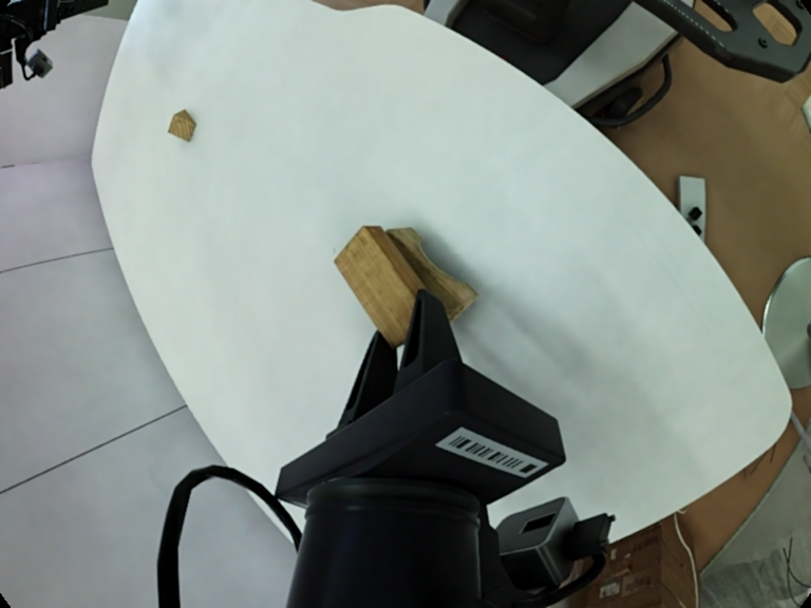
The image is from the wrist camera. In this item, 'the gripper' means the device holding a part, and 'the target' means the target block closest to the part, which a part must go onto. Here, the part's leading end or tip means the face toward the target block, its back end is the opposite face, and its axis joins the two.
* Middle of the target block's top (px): (408, 284)
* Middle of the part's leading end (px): (394, 284)
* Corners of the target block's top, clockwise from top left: (386, 227), (465, 306), (430, 341), (359, 265)
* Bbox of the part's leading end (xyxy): [350, 224, 445, 343]
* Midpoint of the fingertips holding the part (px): (405, 314)
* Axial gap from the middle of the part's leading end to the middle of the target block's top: 5.8 mm
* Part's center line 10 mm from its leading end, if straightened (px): (384, 287)
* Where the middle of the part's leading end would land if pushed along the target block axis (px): (399, 282)
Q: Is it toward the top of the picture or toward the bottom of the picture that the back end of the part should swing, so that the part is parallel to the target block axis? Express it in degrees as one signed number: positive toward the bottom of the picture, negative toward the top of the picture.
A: +4
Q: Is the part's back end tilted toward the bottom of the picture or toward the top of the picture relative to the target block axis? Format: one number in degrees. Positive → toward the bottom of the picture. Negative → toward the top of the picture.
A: -4
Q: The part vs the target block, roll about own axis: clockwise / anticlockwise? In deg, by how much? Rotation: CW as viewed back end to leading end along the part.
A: 7° clockwise
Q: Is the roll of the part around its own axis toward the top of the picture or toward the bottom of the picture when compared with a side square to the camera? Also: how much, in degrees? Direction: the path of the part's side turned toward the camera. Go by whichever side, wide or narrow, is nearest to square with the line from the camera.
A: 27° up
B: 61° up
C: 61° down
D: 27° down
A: A
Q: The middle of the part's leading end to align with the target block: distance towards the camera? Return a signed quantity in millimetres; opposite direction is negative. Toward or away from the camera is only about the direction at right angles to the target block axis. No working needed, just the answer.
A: +5.0
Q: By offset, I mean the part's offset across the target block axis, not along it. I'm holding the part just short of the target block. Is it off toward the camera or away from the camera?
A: It's off away from the camera.
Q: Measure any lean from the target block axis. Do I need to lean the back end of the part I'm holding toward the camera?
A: Yes.
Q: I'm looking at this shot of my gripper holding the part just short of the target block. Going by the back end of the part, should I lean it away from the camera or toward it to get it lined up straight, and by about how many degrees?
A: Toward the camera, 3°
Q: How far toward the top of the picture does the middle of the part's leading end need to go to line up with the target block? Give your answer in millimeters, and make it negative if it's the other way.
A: -2.8
